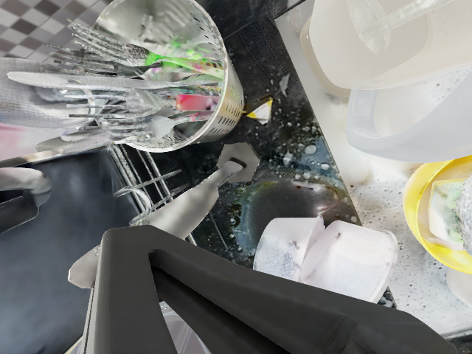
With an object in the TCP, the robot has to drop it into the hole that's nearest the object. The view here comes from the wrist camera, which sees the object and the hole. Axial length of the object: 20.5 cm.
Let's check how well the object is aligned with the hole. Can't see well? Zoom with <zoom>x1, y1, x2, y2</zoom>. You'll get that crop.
<zoom>190, 100, 290, 200</zoom>
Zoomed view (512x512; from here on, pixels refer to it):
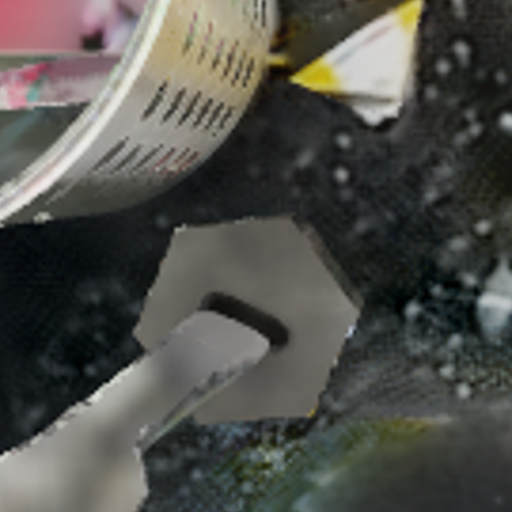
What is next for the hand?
It's lined up and straight, so guide it straight in.
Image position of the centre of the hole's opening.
(243, 323)
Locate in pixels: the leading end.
(237, 327)
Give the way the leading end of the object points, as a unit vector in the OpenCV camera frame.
[0.16, -0.20, 0.97]
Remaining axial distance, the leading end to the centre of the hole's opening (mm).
Can't tell exactly when looking along the axis: about 6 to 33 mm. A look from the side would settle it.
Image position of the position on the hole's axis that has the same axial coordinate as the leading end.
(232, 333)
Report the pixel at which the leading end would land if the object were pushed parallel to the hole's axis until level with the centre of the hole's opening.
(248, 317)
